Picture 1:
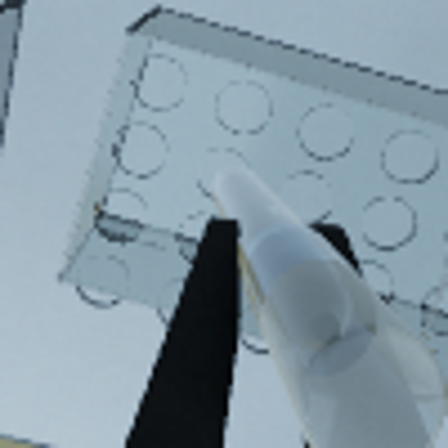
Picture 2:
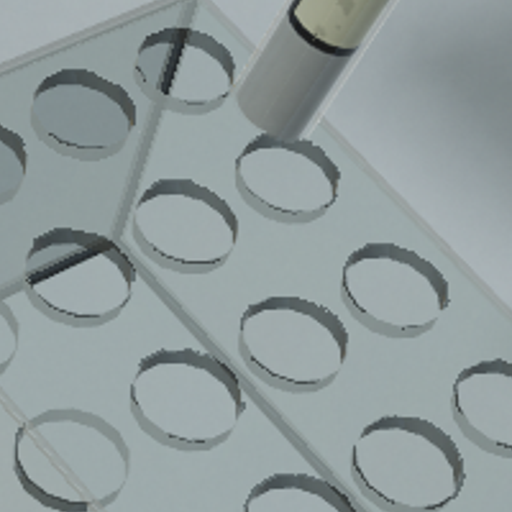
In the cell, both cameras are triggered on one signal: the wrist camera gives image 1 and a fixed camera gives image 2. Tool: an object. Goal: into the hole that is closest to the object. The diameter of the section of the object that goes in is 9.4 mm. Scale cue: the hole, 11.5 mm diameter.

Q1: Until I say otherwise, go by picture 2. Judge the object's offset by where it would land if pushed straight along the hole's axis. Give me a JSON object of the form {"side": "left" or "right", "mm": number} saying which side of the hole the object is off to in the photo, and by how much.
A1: {"side": "right", "mm": 4.7}
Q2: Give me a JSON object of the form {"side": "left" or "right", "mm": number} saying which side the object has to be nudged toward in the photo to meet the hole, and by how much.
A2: {"side": "left", "mm": 4.7}
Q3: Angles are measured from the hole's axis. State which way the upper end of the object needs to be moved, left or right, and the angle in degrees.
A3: Left, 11 degrees
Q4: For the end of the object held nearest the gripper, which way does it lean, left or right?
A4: right
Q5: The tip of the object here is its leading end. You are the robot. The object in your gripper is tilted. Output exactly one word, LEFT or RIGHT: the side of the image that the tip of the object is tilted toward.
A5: LEFT
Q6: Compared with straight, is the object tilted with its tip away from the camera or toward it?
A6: It's tilted with its tip toward the camera.
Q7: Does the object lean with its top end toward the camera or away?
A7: away
